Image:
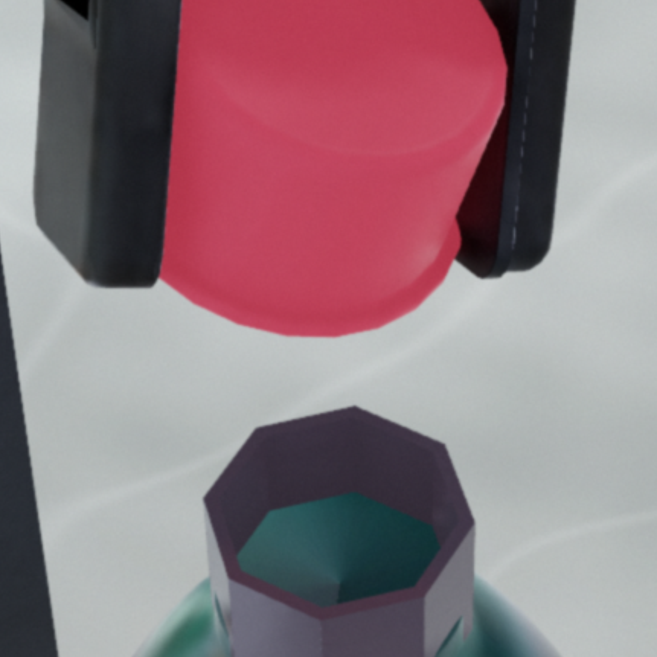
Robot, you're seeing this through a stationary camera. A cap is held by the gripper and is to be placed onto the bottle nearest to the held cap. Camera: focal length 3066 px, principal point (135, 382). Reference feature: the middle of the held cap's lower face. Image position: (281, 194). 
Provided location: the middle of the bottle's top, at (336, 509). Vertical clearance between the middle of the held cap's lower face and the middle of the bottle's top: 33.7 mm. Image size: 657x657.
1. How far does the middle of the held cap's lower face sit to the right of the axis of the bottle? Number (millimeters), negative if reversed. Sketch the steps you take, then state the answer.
Bottom at (281, 194), bottle at (336, 509)
Gap along the axis ≈ 33.7 mm
Pushed straight on, it lands at (290, 436)
Its miss has a component of 44.3 px left
Scale that way ≈ 10.36 px/mm
Offset = 44.3 / 10.36 = 4.3 mm
So: -4.3

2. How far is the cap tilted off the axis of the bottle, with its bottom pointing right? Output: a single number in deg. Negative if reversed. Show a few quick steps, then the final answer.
Bottom at (281, 194)
20 mm back along its center line: (338, 41)
If it were straight, that would be at (275, 29)
The difference has a component of 61.9 px right
At about 11.87 px/mm, that's 61.9 / 11.87 = 5.2 mm
Its tail end leans asin(5.2 / 20) = 15° that way, so its bottom points left
So: -15

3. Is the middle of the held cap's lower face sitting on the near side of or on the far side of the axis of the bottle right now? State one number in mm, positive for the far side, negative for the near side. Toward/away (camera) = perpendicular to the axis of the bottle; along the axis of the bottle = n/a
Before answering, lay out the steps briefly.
Bottom at (281, 194), bottle at (336, 509)
Gap along the axis ≈ 33.7 mm
Pushed straight on, it lands at (290, 436)
Its miss has a component of 73.8 px to the far side
Scale that way ≈ 8.02 px/mm
Offset = 73.8 / 8.02 = 9.2 mm
So: 9.2

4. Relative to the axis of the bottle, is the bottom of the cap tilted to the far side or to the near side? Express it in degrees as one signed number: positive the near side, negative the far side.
-3

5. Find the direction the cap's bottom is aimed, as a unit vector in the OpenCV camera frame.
[-0.20, 0.60, 0.78]
